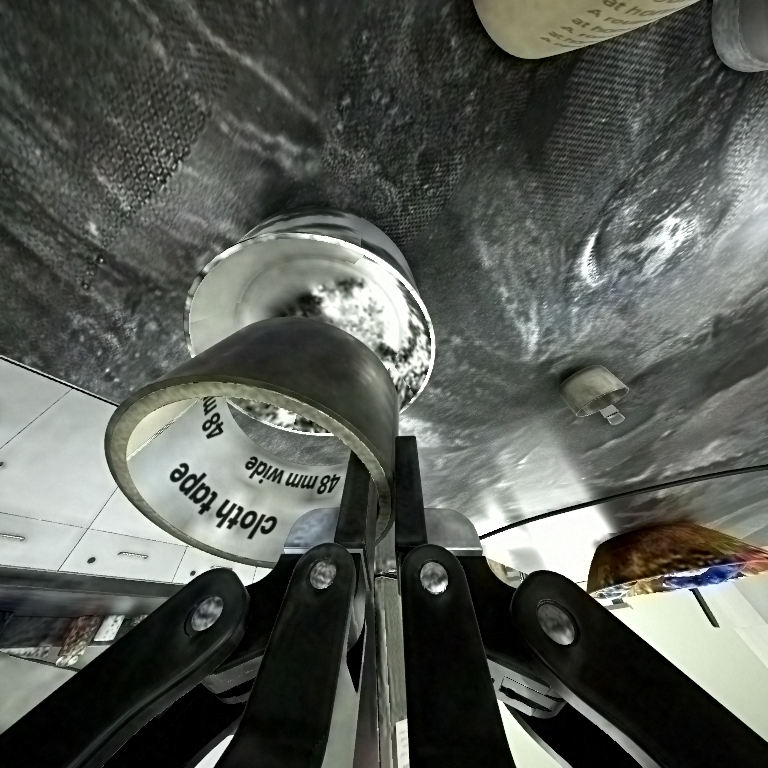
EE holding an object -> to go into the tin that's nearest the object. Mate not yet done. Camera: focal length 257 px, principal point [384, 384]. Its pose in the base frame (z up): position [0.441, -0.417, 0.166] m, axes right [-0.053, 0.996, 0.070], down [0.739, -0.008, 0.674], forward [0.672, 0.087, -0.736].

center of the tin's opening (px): [318, 365]
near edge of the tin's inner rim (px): [342, 246]
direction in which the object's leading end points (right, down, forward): [0.05, -0.49, 0.87]
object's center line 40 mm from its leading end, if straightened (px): [290, 490]
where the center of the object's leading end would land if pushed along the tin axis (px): [312, 381]

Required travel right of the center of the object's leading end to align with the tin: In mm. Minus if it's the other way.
1.6

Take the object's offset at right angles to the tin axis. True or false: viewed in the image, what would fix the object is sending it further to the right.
True

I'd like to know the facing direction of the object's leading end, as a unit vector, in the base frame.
[0.22, 0.13, -0.97]

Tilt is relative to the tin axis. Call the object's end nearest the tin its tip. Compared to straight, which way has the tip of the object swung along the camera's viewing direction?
Away from the camera

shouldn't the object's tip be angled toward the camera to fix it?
yes

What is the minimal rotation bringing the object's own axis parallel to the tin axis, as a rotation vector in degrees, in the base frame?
[-7, 12, 0]

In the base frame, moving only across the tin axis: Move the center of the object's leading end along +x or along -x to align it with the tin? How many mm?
-x, 10.7 mm

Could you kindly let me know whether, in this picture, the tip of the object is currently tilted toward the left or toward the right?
The tip is tilted toward the right.

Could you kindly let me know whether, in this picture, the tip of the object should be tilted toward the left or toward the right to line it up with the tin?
The tip should be tilted toward the left.

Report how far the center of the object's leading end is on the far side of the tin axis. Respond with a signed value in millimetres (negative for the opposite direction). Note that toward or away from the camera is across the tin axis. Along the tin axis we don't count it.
11.5

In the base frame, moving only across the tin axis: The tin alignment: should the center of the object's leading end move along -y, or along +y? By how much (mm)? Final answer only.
+y, 4.6 mm
